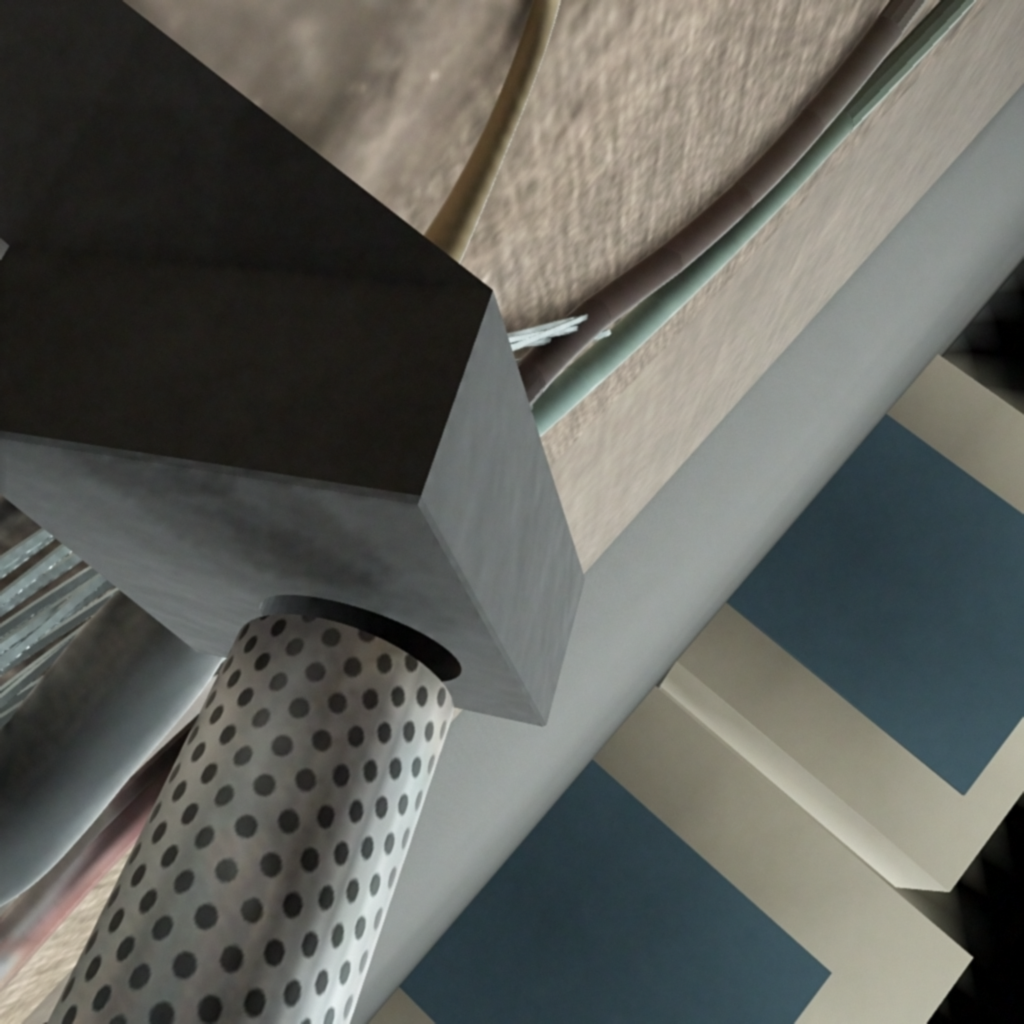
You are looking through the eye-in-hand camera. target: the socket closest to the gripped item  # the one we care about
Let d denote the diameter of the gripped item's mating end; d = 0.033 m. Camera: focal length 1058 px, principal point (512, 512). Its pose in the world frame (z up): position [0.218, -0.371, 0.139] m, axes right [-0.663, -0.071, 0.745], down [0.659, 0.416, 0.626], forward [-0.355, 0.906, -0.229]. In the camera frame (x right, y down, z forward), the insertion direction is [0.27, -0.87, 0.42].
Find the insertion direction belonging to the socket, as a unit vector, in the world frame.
[-0.90, 0.00, -0.44]

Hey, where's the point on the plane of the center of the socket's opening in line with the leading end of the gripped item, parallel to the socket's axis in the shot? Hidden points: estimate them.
(368, 614)

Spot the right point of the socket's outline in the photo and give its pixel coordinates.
(460, 674)

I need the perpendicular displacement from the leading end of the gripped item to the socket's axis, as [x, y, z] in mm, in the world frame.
[0.9, 15.1, -1.9]

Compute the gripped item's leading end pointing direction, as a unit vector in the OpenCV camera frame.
[0.27, -0.77, 0.58]

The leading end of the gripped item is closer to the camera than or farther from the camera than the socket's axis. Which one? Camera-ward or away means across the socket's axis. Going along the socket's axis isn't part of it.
closer

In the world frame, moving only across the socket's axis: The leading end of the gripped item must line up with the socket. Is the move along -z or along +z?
-z

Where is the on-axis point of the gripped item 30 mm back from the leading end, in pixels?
(261, 880)

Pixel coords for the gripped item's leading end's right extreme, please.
(451, 719)

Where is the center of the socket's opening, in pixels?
(360, 641)

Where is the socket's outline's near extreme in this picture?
(371, 611)

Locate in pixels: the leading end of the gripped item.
(345, 678)

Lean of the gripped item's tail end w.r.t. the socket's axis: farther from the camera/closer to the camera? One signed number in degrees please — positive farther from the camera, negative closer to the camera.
-10

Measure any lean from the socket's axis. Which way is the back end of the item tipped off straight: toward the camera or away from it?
The back end is tipped toward the camera.

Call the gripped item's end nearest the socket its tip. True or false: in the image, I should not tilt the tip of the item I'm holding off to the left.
False

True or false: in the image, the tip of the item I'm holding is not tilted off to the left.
True

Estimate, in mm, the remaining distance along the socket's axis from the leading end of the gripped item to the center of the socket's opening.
10.3 mm

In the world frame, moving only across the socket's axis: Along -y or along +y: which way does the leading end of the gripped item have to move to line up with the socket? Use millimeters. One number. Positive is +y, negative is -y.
15.1
